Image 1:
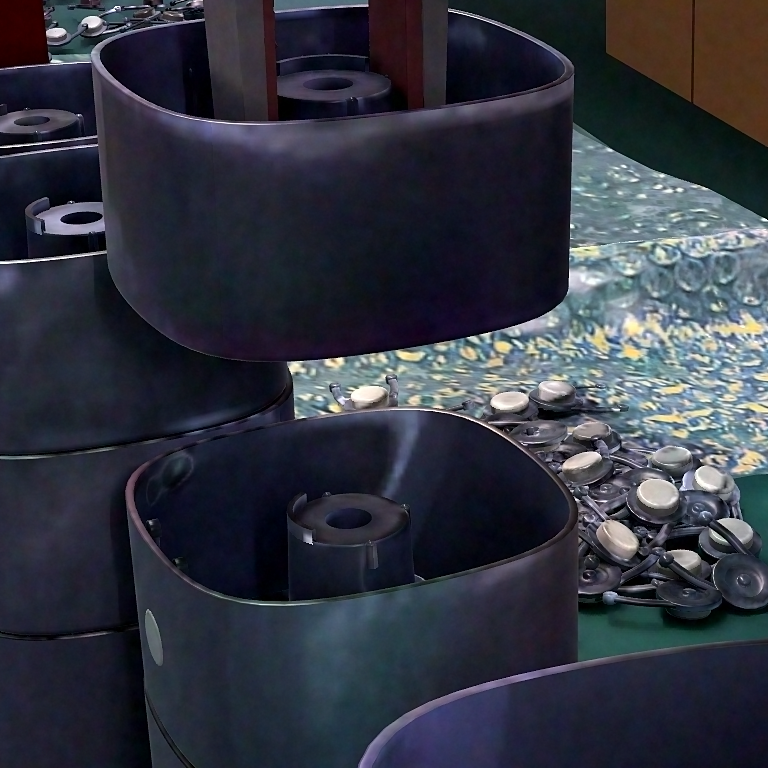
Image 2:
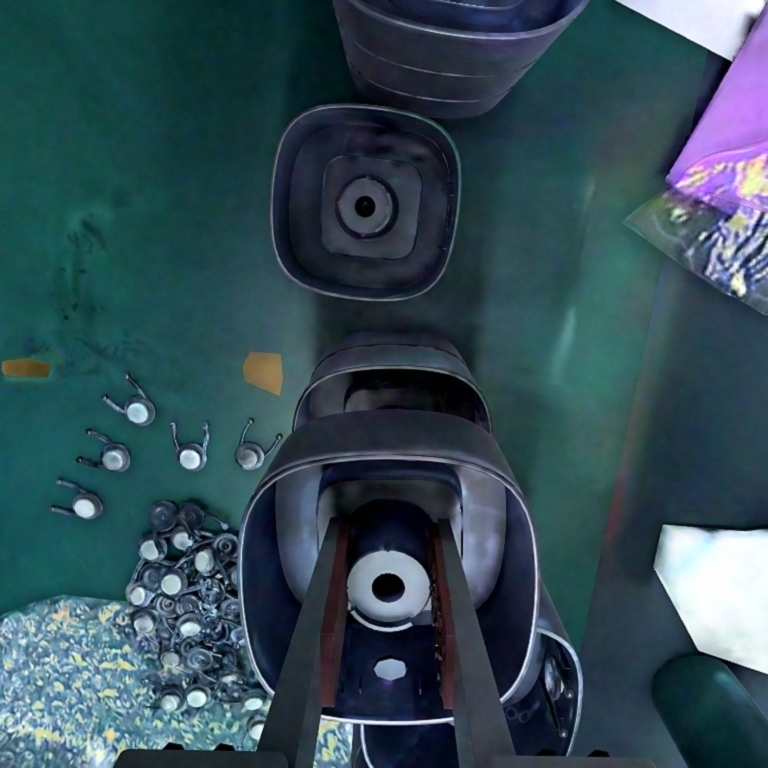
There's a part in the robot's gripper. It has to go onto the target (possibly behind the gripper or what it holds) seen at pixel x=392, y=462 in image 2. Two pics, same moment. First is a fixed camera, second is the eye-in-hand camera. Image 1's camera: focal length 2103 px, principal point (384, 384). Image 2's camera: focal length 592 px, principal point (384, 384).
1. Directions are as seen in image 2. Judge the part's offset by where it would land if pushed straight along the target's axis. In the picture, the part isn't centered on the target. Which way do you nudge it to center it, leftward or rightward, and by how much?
Rightward, 1.3 mm
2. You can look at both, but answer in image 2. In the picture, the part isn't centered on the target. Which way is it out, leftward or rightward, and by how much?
Leftward, 1.3 mm
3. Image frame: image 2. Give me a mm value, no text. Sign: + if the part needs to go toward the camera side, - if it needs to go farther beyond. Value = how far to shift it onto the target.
4.3
